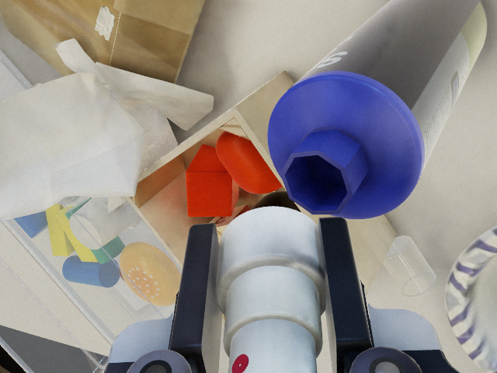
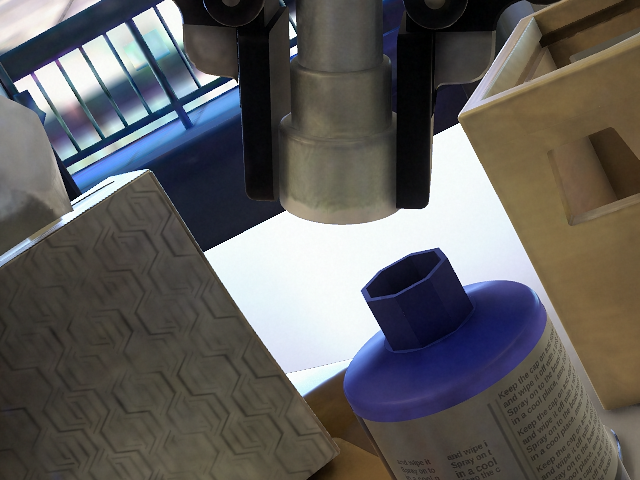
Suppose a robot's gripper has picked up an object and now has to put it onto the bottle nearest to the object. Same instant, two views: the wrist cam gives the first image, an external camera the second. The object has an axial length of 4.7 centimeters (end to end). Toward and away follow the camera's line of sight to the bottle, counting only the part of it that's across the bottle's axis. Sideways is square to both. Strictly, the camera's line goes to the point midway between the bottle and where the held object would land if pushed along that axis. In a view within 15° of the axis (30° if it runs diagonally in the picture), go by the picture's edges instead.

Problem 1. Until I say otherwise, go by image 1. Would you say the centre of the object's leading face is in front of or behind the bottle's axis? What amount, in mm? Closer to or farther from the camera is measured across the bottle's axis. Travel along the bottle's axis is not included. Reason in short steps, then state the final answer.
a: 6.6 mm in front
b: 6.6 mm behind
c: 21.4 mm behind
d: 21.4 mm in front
Image 1: leading end at [272, 247], bottle at [315, 184]
Image 2: leading end at [342, 199], bottle at [403, 273]
Let g be the gap along the axis, d the offset away from image 1's camera, and s the offset to the right in image 1
s ≈ 1.3 mm
In image 1 it looks 19.8 mm out along the axis: 0.63 g + 0.78 d - 0.01 s = 19.8
In image 2 it looks 20.4 mm out along the axis: 0.95 g - 0.22 d - 0.24 s = 20.4
Solving: g = 23.3 mm, d = 6.6 mm
Answer: b
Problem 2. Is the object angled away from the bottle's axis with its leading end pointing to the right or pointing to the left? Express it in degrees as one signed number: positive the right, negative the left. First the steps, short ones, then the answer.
Leading end at [272, 247]
30 mm back along its center line: [274, 343]
If it were straight, that would be at [209, 328]
The difference has a component of 60.4 px to the right
At about 4.73 px/mm, that's 60.4 / 4.73 = 12.8 mm
Its tail end leans asin(12.8 / 30) = 25° that way, so its leading end points to the left
Answer: -25
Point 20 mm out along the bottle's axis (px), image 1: [284, 222]
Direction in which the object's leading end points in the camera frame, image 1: [0.02, -0.58, 0.82]
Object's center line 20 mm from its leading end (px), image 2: [342, 111]
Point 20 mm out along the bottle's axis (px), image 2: [362, 198]
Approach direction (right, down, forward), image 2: [0.47, 0.84, 0.26]
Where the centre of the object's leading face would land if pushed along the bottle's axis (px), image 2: [391, 288]
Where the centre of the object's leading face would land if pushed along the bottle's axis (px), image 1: [308, 200]
